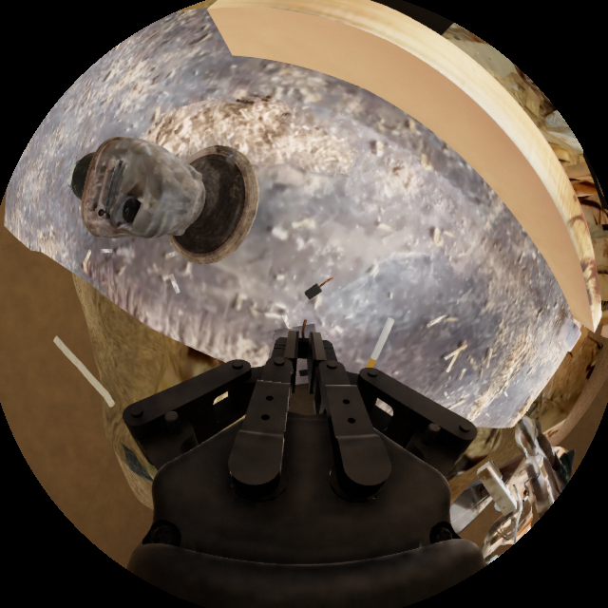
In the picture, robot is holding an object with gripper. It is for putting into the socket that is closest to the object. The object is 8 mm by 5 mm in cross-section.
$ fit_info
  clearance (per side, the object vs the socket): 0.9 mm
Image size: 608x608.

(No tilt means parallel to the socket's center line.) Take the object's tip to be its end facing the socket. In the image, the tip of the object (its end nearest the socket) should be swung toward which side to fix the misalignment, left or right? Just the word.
right
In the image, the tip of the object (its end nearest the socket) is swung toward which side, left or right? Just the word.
left
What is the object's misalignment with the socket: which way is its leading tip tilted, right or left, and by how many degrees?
Left, 15 degrees
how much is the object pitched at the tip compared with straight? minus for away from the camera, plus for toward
-5°
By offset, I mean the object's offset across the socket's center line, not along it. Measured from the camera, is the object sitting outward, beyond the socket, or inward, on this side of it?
Outward
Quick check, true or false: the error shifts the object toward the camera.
False
